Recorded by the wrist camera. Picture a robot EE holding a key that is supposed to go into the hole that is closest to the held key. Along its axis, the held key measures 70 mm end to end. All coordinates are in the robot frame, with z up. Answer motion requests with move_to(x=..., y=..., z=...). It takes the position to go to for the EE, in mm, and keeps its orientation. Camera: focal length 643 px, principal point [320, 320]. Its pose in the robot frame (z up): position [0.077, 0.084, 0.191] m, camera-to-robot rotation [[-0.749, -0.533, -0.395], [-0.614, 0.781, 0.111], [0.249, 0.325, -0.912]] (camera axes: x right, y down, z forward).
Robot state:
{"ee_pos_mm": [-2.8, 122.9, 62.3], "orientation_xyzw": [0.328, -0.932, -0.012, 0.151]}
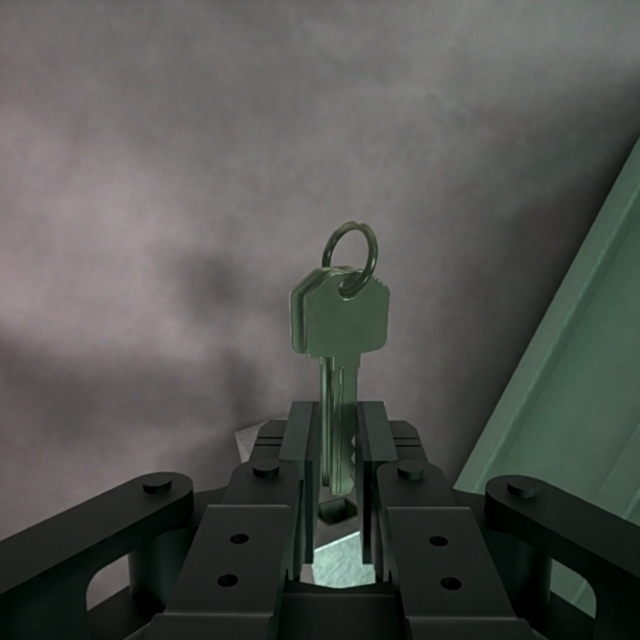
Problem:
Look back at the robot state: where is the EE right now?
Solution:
[-2.8, 122.9, 62.3]
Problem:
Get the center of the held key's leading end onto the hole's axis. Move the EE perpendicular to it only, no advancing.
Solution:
move_to(x=-1.9, y=123.9, z=64.3)
